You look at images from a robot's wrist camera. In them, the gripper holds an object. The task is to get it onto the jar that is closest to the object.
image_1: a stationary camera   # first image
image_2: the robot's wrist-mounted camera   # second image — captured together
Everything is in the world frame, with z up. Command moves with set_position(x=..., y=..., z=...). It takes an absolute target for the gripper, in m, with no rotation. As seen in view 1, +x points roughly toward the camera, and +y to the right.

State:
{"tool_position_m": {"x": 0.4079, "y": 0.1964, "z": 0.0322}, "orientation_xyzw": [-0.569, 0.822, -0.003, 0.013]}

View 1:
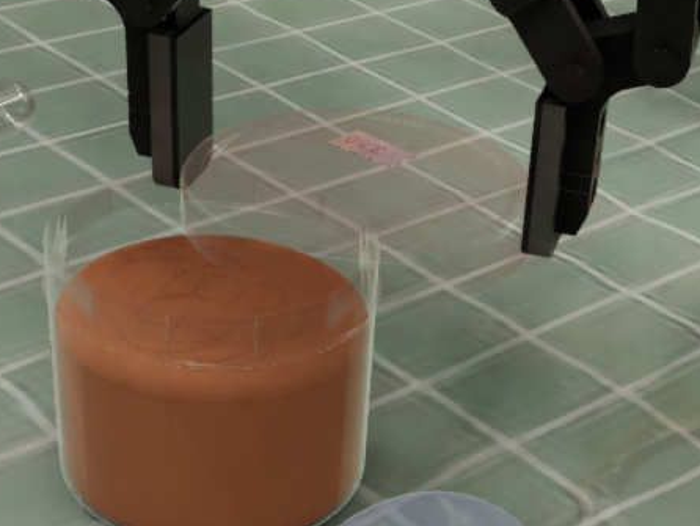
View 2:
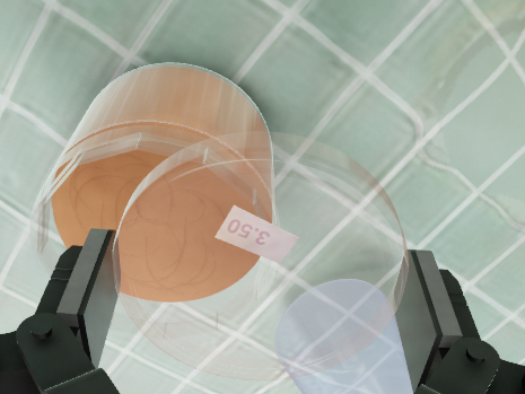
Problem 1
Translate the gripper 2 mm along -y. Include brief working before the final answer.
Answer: Now at {"x": 0.4079, "y": 0.1964, "z": 0.0322}
Move by {"x": 0.0000, "y": -0.0020, "z": 0.0000}
x: 0.4079 + 0.0000 = 0.4079
y: 0.1964 - 0.0020 = 0.1944
z: 0.0322 + 0.0000 = 0.0322
=> set_position(x=0.4079, y=0.1944, z=0.0322)

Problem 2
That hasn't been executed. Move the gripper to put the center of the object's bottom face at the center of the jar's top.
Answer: set_position(x=0.4028, y=0.1629, z=0.0233)
